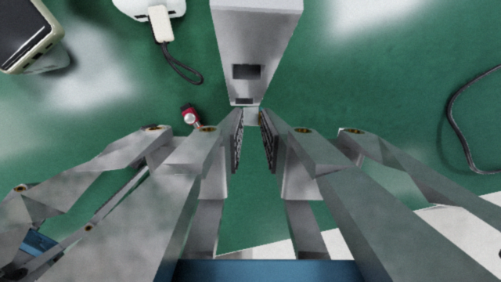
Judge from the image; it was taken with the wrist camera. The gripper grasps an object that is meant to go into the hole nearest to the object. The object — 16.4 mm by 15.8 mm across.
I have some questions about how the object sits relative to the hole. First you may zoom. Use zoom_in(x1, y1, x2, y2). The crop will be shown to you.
zoom_in(210, 60, 310, 160)
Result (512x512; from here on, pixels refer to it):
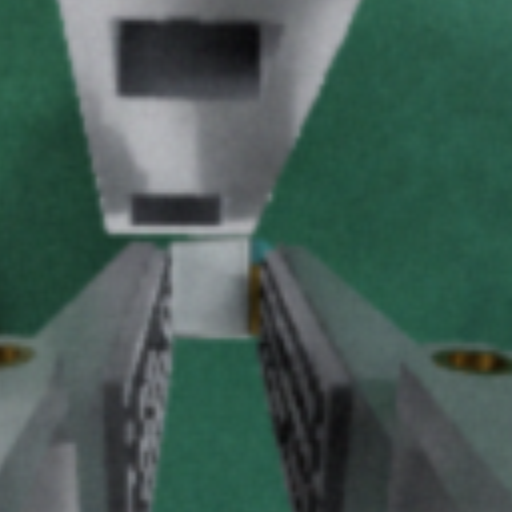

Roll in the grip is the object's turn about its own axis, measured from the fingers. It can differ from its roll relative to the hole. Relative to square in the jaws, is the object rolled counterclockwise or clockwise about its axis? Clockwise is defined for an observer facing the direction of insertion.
Counterclockwise

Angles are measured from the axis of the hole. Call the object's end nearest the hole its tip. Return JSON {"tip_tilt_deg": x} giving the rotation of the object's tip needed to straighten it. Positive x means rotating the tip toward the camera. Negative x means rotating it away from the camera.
{"tip_tilt_deg": -10}

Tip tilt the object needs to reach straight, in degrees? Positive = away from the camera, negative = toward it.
+10°

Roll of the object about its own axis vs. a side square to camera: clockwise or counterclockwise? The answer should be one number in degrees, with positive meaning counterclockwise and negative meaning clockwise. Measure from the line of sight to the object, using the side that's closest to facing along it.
+14
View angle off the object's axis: 85 deg
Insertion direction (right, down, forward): [-0.02, -1.00, 0.05]

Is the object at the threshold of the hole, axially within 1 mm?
No
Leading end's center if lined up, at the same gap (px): (178, 249)
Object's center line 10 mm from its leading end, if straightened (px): (223, 296)
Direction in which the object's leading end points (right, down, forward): [-0.03, -0.99, -0.13]

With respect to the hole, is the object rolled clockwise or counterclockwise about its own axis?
Counterclockwise
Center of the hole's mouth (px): (178, 211)

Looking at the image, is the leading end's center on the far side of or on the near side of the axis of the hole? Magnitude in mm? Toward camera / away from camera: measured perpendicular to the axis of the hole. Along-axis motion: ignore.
Can't tell exactly from this view: somewhere between 13.0 mm to the near side and 3.0 mm to the near side. A closer look or another angle would help.
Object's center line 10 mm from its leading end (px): (224, 297)
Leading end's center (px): (222, 242)
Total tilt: 10 deg
